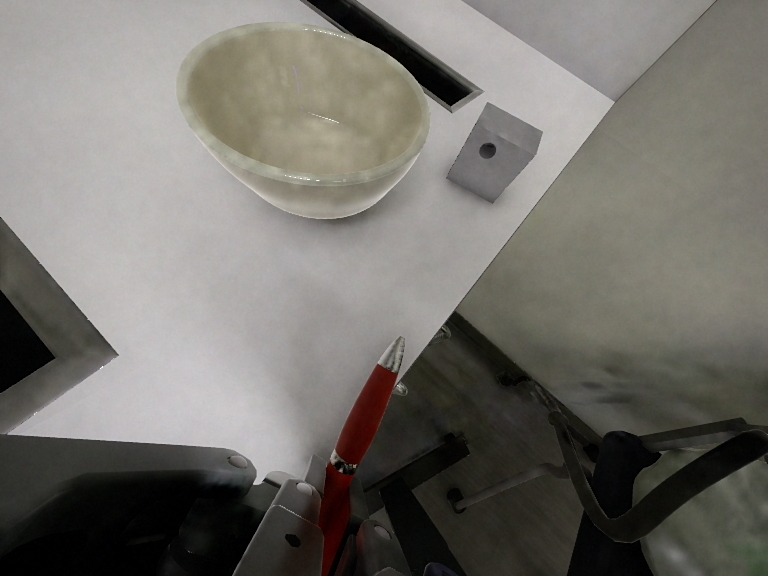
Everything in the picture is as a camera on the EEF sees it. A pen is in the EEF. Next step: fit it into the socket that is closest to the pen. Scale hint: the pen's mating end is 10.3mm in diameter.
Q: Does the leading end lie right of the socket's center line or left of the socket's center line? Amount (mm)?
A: Right, 0.2 mm
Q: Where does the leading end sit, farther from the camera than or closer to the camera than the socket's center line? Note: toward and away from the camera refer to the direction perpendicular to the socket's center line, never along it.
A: Closer
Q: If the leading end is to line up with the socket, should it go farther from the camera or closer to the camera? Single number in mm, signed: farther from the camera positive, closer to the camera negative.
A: 6.0
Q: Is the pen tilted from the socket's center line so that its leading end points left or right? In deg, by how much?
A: 0°
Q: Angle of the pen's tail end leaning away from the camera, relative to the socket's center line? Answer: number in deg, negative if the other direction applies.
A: 12
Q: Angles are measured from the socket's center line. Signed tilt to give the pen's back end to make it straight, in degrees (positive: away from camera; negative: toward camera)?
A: -12°
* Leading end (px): (402,337)
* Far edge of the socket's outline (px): (484,158)
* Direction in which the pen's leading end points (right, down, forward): [0.44, -0.87, 0.20]
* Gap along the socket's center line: 158.9 mm
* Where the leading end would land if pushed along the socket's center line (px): (491,143)
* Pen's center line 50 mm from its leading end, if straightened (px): (345,460)
